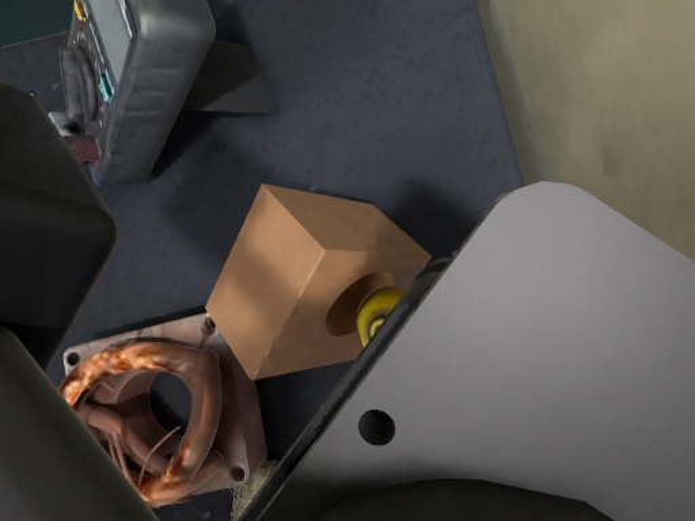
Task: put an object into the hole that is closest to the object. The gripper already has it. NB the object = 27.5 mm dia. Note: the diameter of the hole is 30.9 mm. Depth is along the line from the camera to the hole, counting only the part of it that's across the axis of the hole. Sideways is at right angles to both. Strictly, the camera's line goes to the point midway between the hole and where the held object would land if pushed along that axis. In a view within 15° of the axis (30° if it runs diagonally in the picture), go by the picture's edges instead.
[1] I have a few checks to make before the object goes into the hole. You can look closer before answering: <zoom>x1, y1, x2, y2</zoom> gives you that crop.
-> <zoom>260, 190, 430, 360</zoom>
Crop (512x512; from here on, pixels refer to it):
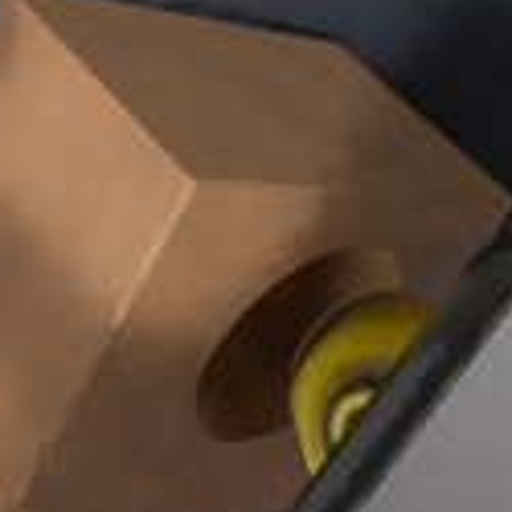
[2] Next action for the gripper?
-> Tilt the object's tail end 3.7 degrees left and 6.9 degrees towards the camera, pivoting on its leading end. Shift the object 3.4 mm left and 3.1 mm away from the camera. Then slide it straight in.
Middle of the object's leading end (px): (328, 334)
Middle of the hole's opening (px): (301, 347)
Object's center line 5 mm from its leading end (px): (358, 362)
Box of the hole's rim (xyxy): [193, 245, 401, 443]
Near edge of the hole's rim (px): (255, 299)
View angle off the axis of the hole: 62.4 degrees
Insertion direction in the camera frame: [-0.59, -0.60, 0.54]
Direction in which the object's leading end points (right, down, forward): [-0.67, -0.60, 0.43]
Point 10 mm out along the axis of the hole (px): (352, 403)
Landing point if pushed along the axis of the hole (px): (313, 318)
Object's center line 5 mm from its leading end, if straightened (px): (355, 363)
